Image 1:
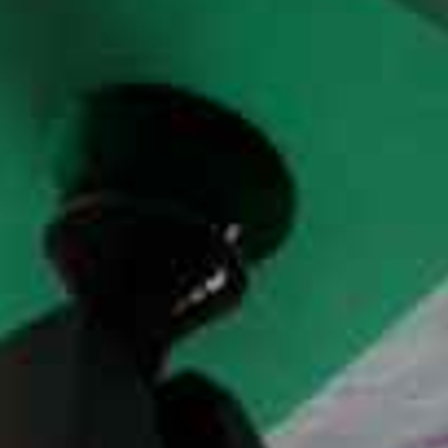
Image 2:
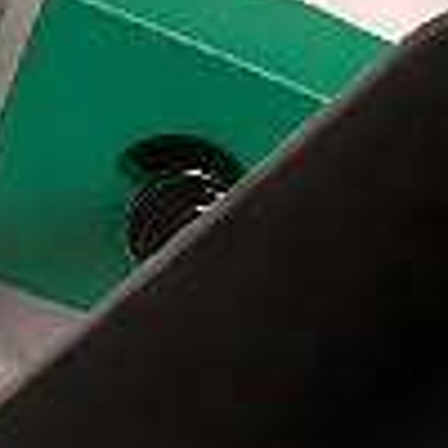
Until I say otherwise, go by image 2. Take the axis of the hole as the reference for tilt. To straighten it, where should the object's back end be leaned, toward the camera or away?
It should be leaned away from the camera.

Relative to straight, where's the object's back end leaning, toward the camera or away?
It's leaning toward the camera.

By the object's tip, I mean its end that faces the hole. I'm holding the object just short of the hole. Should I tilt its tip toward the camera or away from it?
Toward the camera.

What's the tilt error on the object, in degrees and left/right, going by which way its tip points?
16° left
